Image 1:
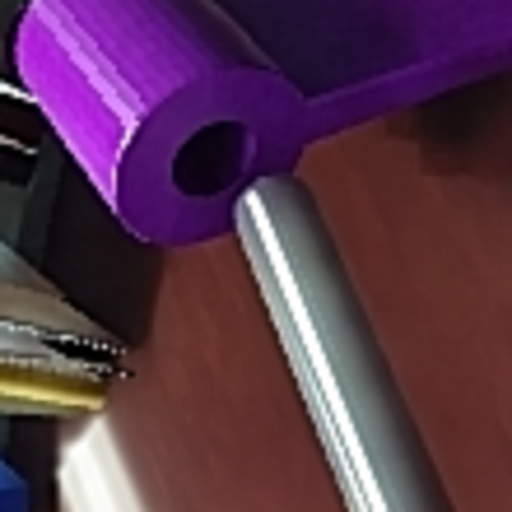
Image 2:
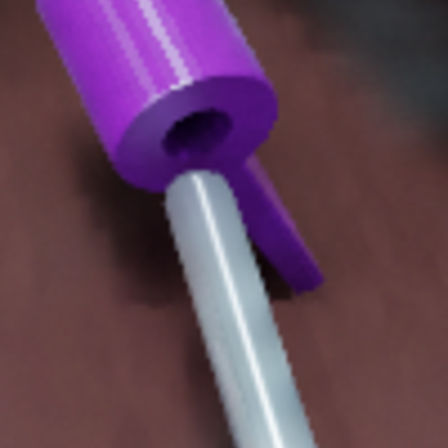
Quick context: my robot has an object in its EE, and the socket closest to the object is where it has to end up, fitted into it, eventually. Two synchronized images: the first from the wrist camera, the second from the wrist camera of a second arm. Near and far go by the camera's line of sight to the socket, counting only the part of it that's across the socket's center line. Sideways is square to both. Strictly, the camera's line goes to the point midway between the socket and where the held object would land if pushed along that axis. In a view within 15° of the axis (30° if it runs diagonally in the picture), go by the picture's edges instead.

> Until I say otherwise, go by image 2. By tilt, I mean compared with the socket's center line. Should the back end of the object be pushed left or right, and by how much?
Right, 7°
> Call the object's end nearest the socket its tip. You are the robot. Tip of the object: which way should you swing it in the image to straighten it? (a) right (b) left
b
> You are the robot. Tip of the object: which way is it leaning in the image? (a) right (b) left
a
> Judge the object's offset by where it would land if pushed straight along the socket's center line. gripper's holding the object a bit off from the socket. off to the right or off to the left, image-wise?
to the left
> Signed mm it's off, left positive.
3.9 mm
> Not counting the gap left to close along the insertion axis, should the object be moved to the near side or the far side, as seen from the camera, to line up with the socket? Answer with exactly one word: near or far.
near
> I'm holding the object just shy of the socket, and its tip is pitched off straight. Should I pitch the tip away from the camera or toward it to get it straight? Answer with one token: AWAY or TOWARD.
TOWARD
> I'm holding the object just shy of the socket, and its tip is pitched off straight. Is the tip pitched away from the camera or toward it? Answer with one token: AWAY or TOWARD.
AWAY
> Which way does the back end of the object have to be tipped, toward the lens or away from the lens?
Away from the lens
